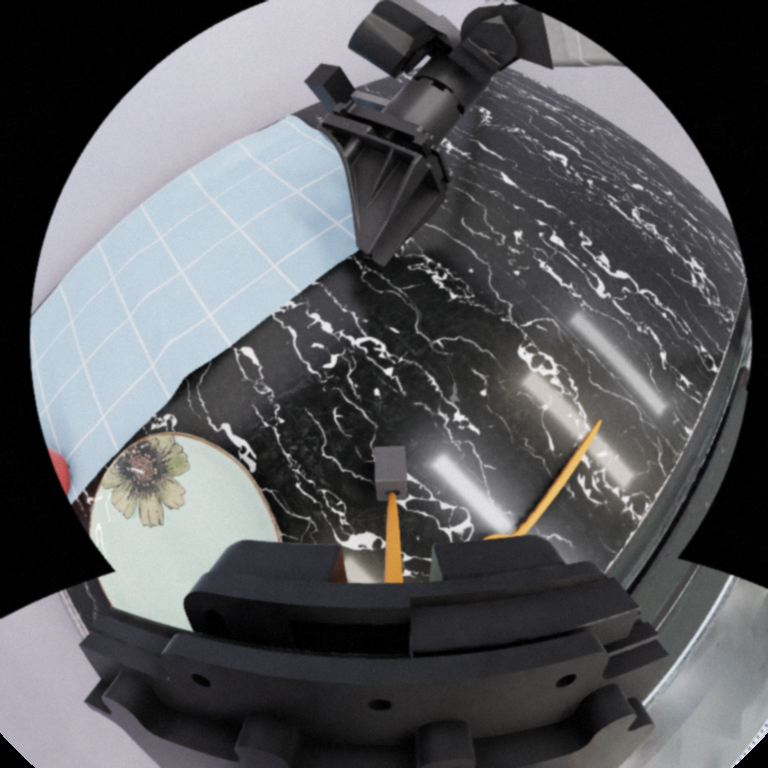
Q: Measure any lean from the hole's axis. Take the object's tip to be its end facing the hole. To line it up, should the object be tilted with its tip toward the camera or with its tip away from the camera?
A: Tilt it 24° with its tip toward the camera.
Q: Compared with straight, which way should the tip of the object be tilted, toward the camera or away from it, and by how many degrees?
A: Toward the camera, 24°
